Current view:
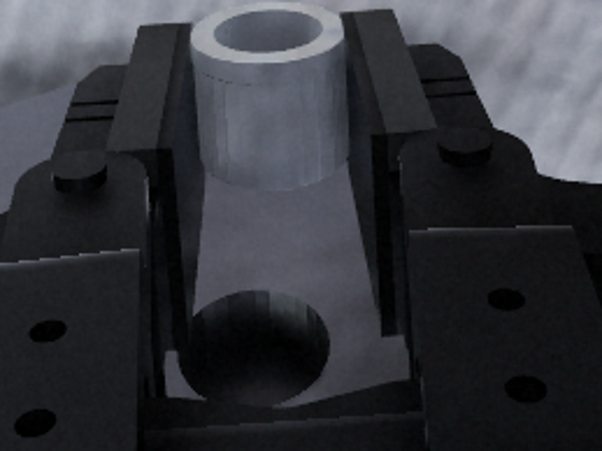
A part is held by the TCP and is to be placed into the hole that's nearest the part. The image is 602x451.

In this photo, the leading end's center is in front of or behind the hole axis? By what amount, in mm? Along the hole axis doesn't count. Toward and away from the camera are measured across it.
Behind, 3.3 mm

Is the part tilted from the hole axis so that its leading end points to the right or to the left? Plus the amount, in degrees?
Left, 1°

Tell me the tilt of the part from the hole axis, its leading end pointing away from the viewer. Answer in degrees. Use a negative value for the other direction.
-9

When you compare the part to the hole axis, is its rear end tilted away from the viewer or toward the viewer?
Away

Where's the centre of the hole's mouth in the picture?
(253, 346)

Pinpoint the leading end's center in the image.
(275, 154)

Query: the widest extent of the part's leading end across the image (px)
150 px

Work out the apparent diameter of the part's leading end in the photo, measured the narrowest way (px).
73 px

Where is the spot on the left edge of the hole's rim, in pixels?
(177, 353)

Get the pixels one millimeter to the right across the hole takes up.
7.7

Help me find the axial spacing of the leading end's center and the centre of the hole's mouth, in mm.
27.2 mm

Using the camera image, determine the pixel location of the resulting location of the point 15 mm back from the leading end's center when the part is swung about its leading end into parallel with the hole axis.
(267, 52)

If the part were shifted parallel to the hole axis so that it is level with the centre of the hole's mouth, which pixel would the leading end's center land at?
(288, 323)
